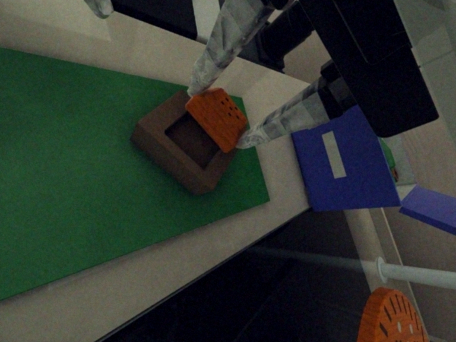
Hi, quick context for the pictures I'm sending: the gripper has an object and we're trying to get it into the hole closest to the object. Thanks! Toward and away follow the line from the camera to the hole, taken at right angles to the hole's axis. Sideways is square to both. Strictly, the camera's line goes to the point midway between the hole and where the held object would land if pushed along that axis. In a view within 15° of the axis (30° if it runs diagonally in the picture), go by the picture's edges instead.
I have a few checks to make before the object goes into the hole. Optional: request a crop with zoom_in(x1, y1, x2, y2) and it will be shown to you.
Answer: zoom_in(140, 50, 290, 200)
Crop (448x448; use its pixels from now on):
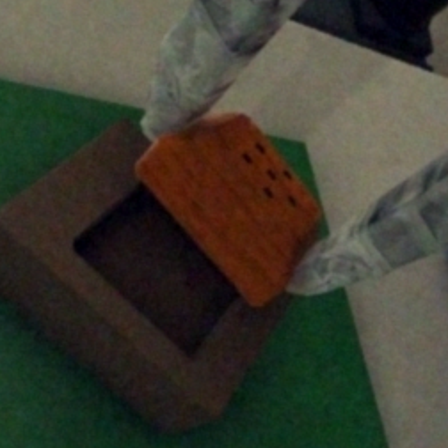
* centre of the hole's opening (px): (174, 266)
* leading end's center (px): (221, 219)
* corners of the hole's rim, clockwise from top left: (67, 244), (151, 170), (258, 282), (198, 366)
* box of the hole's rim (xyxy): [67, 170, 258, 366]
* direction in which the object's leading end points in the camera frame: [-0.69, 0.42, 0.59]
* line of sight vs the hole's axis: 37°
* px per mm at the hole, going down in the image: 3.7
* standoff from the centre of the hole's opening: 15.4 mm
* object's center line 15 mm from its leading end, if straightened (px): (254, 192)
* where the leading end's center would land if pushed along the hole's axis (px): (193, 243)
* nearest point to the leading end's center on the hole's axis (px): (202, 243)
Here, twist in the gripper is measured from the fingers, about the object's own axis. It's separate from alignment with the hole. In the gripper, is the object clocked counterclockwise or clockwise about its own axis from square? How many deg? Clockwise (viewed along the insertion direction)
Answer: clockwise, 1°
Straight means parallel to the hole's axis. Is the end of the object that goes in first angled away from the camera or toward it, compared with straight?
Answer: toward
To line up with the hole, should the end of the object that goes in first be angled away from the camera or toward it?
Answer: away
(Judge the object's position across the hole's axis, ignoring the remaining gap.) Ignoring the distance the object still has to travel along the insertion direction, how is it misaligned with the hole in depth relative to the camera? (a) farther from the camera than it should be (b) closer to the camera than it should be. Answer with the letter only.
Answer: a
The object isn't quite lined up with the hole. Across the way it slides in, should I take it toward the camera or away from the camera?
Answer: toward
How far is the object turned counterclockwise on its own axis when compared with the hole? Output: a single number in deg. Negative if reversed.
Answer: -5
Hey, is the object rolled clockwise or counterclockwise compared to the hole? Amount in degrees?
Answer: clockwise, 5°
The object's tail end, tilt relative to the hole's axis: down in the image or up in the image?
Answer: up
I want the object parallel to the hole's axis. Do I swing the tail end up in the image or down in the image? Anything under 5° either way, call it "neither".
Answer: neither
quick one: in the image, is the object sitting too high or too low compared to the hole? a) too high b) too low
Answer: a
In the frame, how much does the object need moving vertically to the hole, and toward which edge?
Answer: 1.3 mm, toward the bottom edge
